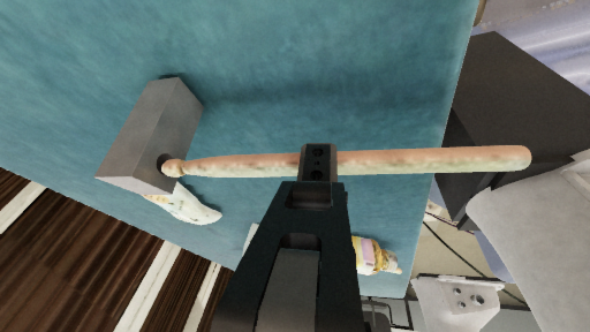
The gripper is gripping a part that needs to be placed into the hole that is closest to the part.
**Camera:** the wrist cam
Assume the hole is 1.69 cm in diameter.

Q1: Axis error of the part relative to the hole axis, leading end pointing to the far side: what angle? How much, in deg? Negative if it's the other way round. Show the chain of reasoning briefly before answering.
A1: If it were straight, the part would be seen about 44° from end-on
It's seen about 49° from end-on
Its rear end leans 49 - 44 = 5° to the far side, so its leading end points to the near side
Final answer: -5
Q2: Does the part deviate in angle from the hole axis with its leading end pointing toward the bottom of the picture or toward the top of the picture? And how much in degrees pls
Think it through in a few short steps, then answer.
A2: Leading end at [162, 168]
50 mm back along its center line: [225, 166]
If it were straight, that would be at [222, 166]
The difference has a component of 0.3 px toward the top of the picture
At about 1.41 px/mm, that's 0.3 / 1.41 = 0.2 mm
Its rear end leans asin(0.2 / 50) = 0° that way
Final answer: 0 degrees
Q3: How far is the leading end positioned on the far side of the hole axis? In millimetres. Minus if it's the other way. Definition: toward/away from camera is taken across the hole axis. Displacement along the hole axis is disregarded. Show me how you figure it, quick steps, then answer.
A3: Leading end at [162, 168], hole at [165, 164]
Gap along the axis ≈ 2.1 mm
Pushed straight in, it lands at [160, 168]
Its miss has a component of 5.5 px to the near side
Scale that way ≈ 1.13 px/mm
Offset = 5.5 / 1.13 = 4.9 mm
Final answer: -4.9
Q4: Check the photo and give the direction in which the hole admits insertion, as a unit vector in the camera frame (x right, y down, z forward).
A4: [-0.98, 0.02, 0.22]
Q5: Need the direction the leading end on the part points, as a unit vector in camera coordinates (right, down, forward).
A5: [-0.99, 0.03, 0.14]
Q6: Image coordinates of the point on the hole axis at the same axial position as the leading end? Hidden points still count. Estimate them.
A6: [168, 164]
